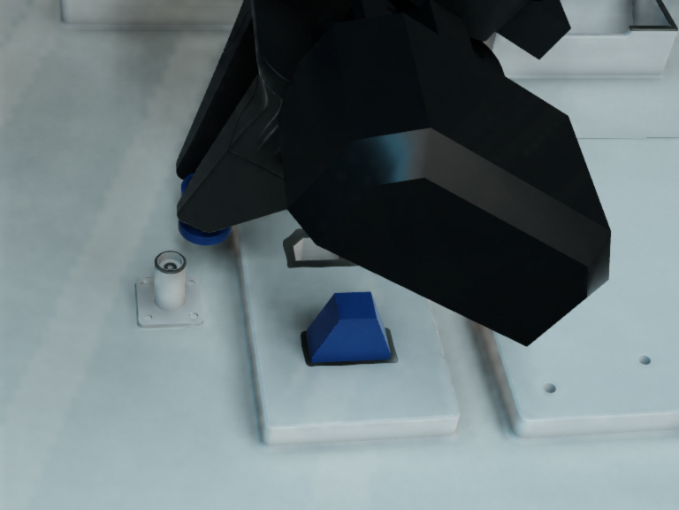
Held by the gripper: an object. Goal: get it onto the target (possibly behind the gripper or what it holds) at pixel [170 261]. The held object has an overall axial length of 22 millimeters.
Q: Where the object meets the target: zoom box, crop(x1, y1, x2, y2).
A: crop(120, 150, 280, 310)
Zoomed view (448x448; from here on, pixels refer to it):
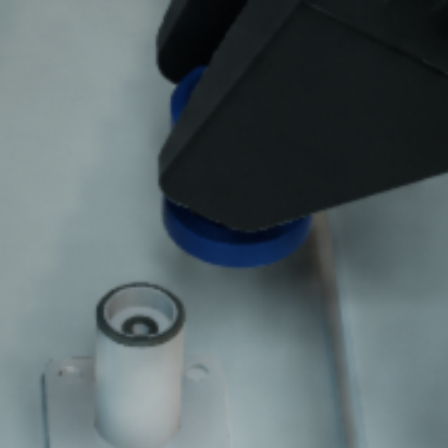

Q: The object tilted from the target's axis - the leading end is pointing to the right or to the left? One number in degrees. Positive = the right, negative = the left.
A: 0

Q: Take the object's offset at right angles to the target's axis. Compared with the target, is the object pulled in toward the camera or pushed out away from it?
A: Pushed out

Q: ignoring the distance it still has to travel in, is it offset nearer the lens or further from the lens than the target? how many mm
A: further from the lens, 8 mm

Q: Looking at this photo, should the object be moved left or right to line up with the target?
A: It should be moved left.

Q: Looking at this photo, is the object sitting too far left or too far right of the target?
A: It's sitting too far right.
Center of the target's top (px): [140, 311]
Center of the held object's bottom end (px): [236, 218]
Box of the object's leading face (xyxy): [161, 166, 312, 272]
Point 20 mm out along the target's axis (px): [145, 157]
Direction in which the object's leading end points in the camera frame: [-0.11, 0.71, 0.70]
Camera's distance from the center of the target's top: 33.7 cm
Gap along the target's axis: 0.005 m
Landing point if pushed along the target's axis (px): [235, 254]
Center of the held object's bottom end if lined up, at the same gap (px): [141, 276]
